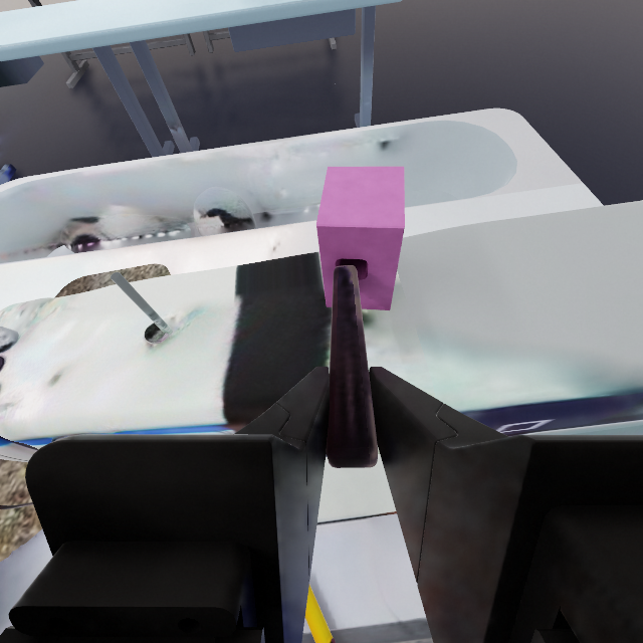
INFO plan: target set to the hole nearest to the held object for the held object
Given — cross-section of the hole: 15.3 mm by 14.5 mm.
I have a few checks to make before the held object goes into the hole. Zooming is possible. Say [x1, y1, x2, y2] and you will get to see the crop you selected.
[290, 230, 410, 350]
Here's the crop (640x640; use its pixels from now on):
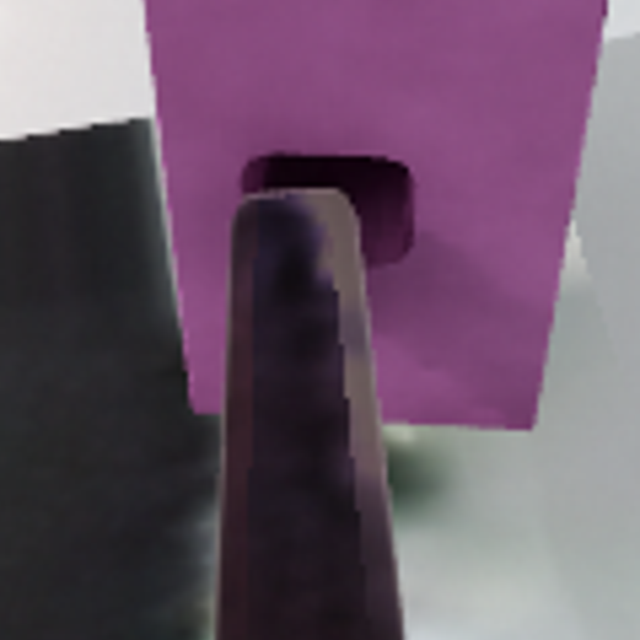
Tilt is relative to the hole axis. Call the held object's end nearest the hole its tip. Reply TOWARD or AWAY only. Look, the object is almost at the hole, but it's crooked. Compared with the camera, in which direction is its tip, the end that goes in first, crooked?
AWAY
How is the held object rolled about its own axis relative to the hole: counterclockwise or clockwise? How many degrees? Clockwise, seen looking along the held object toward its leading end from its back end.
3 degrees counterclockwise
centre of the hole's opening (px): (327, 211)
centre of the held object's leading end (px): (294, 229)
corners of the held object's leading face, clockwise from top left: (231, 186), (351, 177), (355, 271), (241, 279)
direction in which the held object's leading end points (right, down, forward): [0.03, -0.73, 0.68]
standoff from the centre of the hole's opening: 2 mm
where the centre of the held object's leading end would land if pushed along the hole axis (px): (297, 211)
